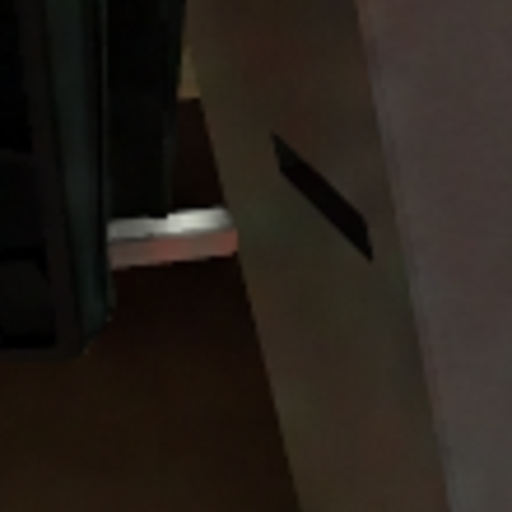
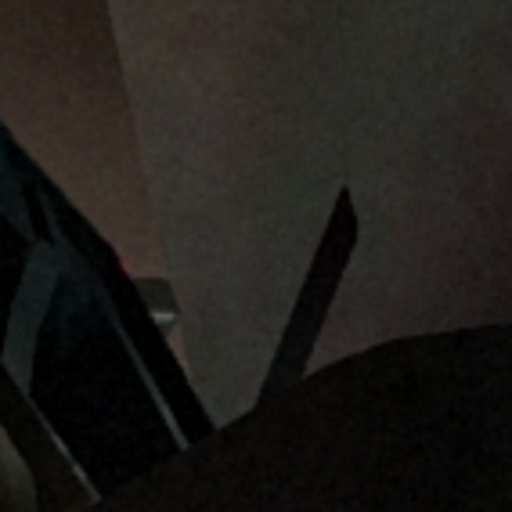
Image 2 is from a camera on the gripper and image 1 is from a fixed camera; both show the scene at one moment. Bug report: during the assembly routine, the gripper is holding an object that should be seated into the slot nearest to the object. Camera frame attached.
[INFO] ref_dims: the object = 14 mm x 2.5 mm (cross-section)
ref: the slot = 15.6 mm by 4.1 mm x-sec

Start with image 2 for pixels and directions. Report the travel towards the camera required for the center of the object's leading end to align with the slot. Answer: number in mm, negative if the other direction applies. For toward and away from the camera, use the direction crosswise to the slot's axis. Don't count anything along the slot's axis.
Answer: 0.3
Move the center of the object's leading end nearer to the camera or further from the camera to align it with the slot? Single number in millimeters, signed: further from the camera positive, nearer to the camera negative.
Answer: -0.3
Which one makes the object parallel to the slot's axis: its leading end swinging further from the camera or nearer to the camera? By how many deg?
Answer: nearer, 13.0°
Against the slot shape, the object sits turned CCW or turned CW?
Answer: CW
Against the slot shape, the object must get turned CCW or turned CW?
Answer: CCW
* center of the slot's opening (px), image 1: [319, 193]
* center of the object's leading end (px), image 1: [232, 229]
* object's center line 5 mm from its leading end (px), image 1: [164, 237]
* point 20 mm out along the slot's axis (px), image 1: [58, 289]
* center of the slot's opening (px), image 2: [301, 332]
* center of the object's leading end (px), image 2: [166, 314]
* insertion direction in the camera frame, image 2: [0.96, 0.14, 0.26]
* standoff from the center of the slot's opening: 6.8 mm
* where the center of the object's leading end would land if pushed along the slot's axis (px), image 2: [299, 332]
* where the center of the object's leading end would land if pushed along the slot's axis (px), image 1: [321, 197]
